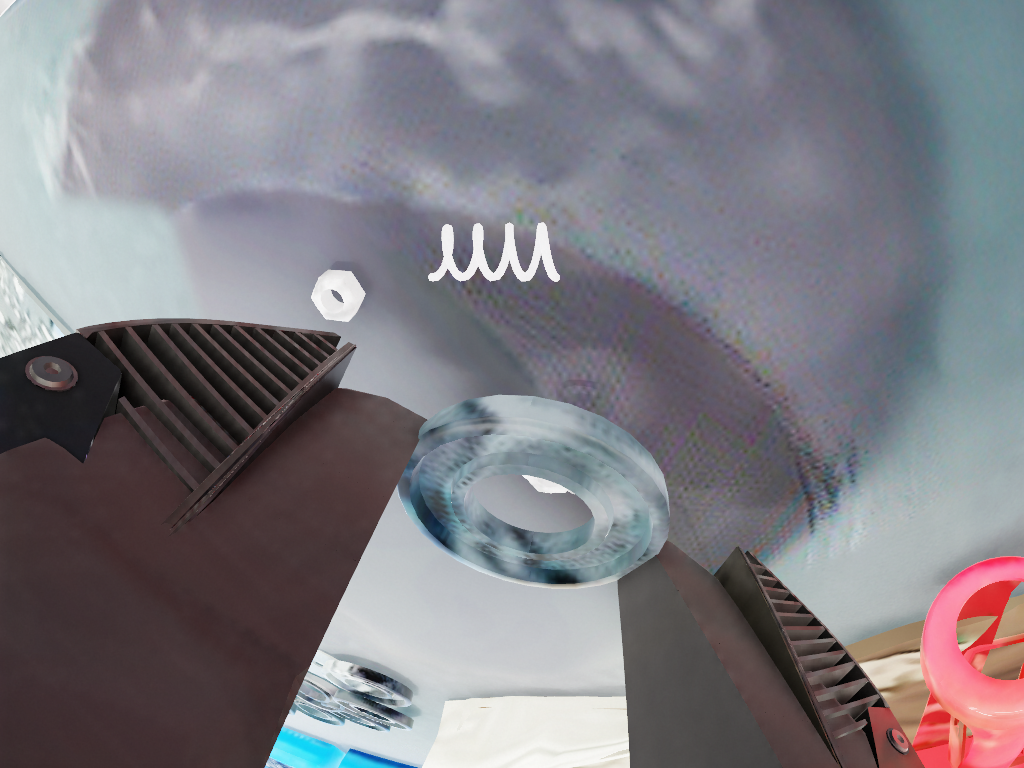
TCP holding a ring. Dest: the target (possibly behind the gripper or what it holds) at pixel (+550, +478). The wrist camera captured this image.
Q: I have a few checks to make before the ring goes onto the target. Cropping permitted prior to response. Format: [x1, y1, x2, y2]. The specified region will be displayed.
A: [340, 290, 690, 640]
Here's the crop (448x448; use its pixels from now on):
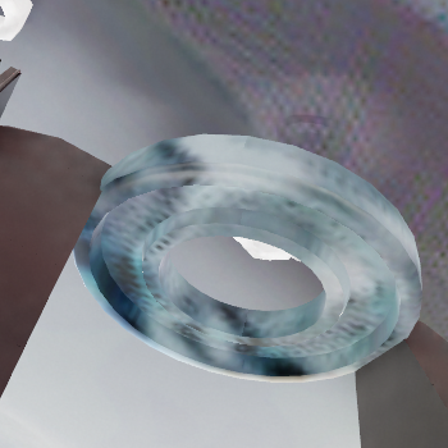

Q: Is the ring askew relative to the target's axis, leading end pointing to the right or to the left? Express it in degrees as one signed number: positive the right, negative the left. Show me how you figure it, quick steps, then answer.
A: Leading end at (248, 263)
10 mm back along its center line: (233, 322)
If it were straight, that would be at (235, 319)
The difference has a component of 1.2 px to the left
At about 7.78 px/mm, that's 1.2 / 7.78 = 0.2 mm
Its rear end leans asin(0.2 / 10) = 1° that way, so its leading end points to the right
Final answer: +1

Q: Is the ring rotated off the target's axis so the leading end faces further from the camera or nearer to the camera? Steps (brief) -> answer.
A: Leading end at (248, 263)
10 mm back along its center line: (233, 322)
If it were straight, that would be at (235, 319)
The difference has a component of 3.9 px further from the camera
At about 4.58 px/mm, that's 3.9 / 4.58 = 0.9 mm
Its rear end leans asin(0.9 / 10) = 5° that way, so its leading end points nearer to the camera
Final answer: nearer

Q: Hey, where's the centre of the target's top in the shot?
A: (269, 240)

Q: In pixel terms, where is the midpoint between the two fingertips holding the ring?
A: (240, 249)

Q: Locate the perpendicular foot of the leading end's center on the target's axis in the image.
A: (264, 268)

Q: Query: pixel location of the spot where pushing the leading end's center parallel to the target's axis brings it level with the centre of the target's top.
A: (254, 236)
